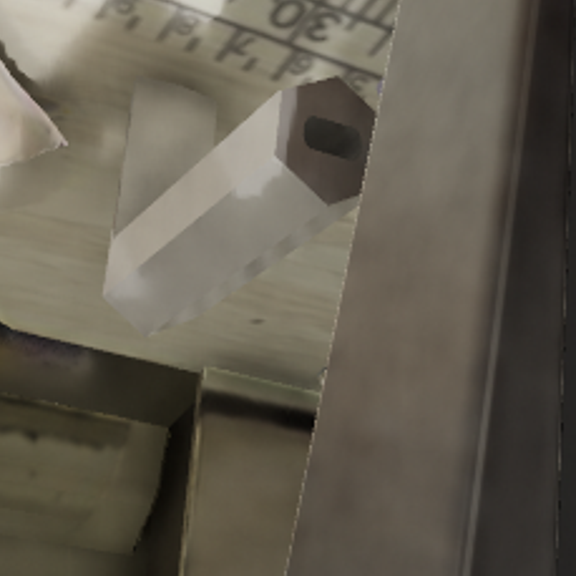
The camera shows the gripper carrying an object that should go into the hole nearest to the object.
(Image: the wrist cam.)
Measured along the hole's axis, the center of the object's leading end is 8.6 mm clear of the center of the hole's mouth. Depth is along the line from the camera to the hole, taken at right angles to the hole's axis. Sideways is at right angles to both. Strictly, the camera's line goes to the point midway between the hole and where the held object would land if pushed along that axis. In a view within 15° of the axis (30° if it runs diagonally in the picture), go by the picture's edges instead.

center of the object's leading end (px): (386, 99)
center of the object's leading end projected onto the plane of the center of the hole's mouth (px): (347, 129)
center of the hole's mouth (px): (332, 138)
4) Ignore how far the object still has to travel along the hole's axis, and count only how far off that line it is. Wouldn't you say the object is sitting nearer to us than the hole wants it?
No
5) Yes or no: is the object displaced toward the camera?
No
